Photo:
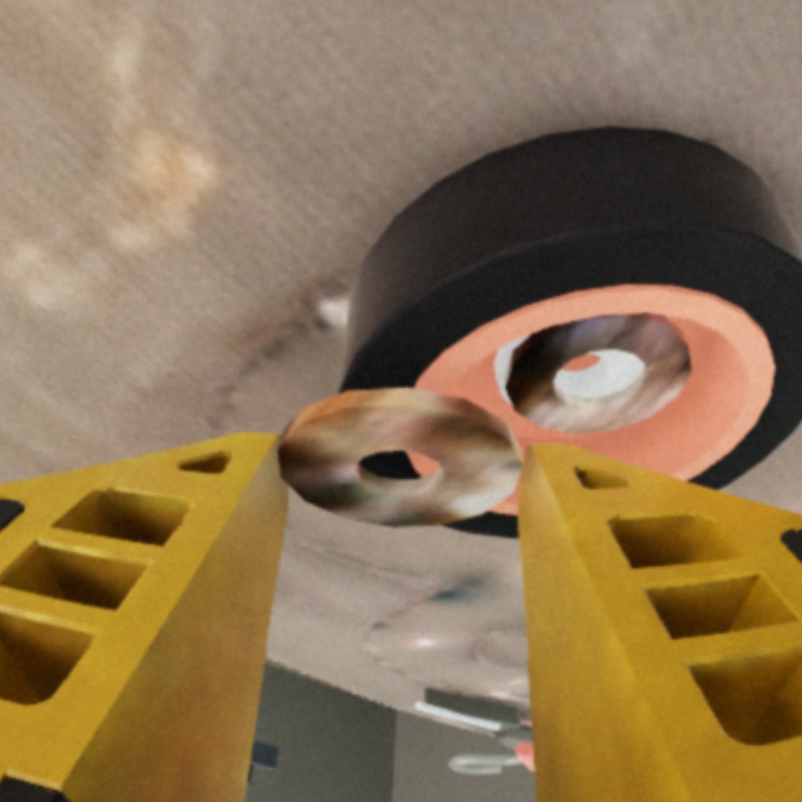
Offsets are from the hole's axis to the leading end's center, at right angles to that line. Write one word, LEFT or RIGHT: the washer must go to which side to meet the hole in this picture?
RIGHT
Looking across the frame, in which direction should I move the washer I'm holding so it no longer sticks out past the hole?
To the right.
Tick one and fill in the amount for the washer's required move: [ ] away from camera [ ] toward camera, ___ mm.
Away from camera, 7 mm
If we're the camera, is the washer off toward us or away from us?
toward us
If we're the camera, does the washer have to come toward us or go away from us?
away from us
